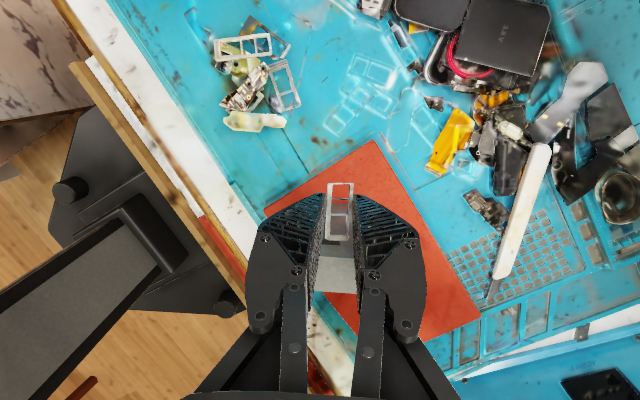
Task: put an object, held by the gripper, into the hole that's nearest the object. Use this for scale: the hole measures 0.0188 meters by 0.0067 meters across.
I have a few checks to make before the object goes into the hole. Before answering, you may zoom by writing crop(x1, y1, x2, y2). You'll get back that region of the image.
crop(270, 160, 370, 260)
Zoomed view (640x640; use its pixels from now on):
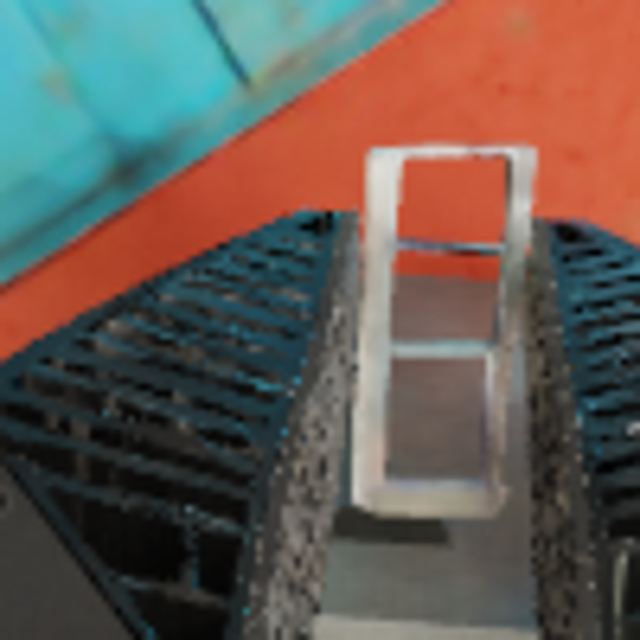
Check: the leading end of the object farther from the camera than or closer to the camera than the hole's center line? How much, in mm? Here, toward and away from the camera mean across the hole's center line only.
1 mm closer
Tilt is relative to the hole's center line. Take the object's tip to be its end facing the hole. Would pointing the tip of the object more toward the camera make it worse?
No
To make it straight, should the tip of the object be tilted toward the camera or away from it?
The tip should be tilted 3.6° toward the camera.
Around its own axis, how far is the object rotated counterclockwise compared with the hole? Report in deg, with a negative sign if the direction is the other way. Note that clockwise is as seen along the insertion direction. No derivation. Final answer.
2.8
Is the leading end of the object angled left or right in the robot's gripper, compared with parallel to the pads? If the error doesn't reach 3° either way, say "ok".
ok
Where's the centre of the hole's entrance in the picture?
(351, 524)
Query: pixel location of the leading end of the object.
(425, 511)
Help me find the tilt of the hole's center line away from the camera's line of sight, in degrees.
62.9
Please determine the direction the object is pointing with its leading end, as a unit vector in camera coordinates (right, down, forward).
[-0.04, 0.91, 0.41]
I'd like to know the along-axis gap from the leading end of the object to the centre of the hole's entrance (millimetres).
2
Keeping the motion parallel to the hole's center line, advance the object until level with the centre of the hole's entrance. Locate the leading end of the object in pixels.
(423, 534)
